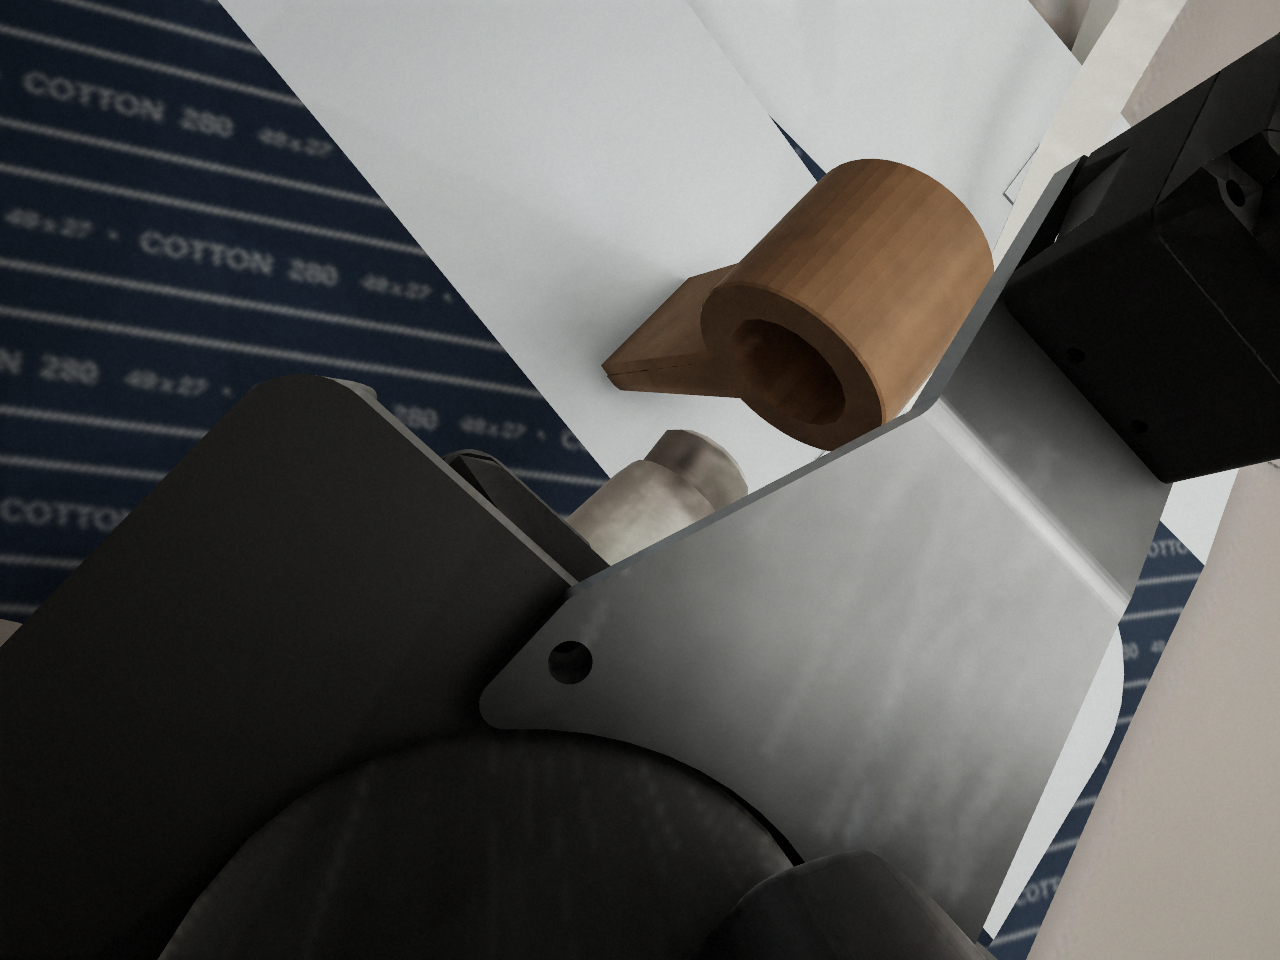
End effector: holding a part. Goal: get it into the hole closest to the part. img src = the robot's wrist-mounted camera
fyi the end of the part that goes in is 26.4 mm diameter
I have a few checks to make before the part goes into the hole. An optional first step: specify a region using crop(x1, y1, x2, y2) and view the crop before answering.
crop(580, 280, 900, 600)
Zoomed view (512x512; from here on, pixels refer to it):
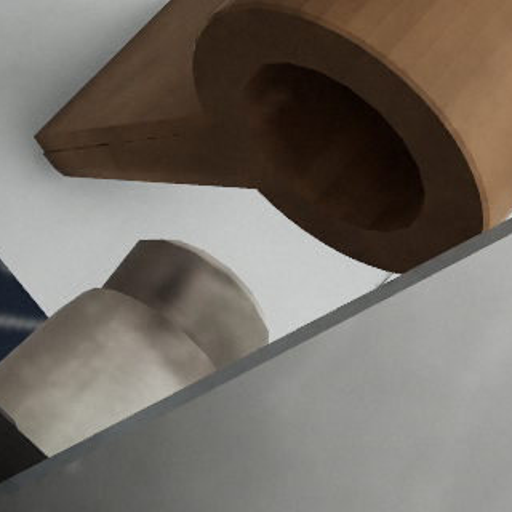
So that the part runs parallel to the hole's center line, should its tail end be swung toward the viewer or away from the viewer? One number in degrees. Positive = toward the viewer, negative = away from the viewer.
-3
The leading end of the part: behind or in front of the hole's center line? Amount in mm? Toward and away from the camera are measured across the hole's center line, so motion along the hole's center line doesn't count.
Behind, 15.2 mm
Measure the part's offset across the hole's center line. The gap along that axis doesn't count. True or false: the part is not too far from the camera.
False
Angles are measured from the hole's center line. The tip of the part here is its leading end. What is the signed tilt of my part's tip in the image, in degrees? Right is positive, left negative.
-2°
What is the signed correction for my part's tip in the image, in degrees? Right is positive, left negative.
2°
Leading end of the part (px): (207, 290)
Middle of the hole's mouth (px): (329, 150)
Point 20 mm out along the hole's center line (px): (231, 259)
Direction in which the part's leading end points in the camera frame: [0.61, -0.71, 0.36]
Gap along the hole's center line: 18.9 mm
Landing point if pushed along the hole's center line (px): (293, 194)
